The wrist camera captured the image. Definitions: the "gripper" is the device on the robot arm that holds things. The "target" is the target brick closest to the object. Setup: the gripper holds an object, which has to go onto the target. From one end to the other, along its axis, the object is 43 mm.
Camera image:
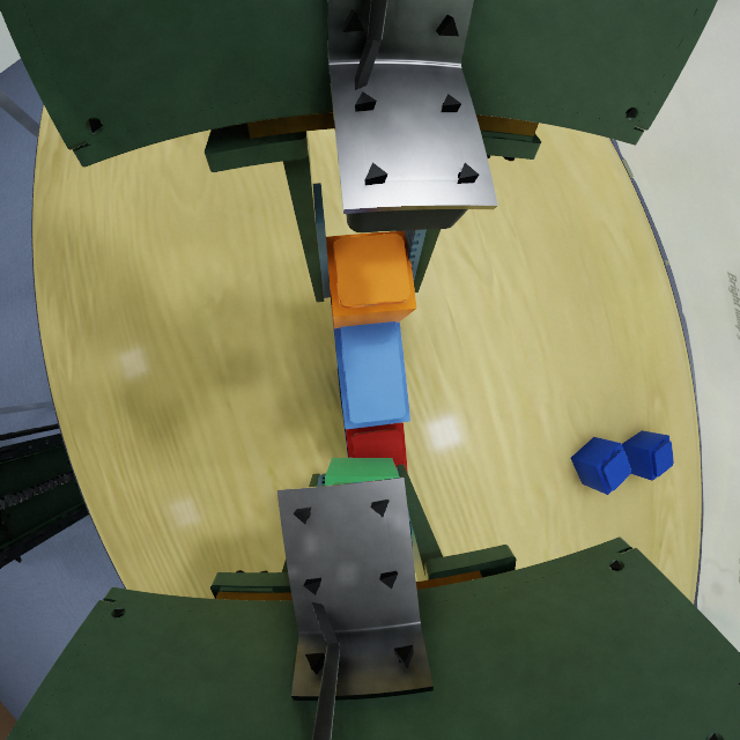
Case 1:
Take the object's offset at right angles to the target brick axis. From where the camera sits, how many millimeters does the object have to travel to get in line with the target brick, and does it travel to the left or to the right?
14.1 mm, to the right
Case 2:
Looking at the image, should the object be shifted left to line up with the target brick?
No
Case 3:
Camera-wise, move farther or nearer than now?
Nearer
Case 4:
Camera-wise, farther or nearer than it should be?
Farther
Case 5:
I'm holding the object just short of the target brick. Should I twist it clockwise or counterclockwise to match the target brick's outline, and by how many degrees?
Counterclockwise, 6.4 degrees.
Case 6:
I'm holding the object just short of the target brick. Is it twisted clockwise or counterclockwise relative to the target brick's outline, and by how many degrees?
Clockwise, 6.4 degrees.
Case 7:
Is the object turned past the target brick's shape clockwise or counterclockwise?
clockwise
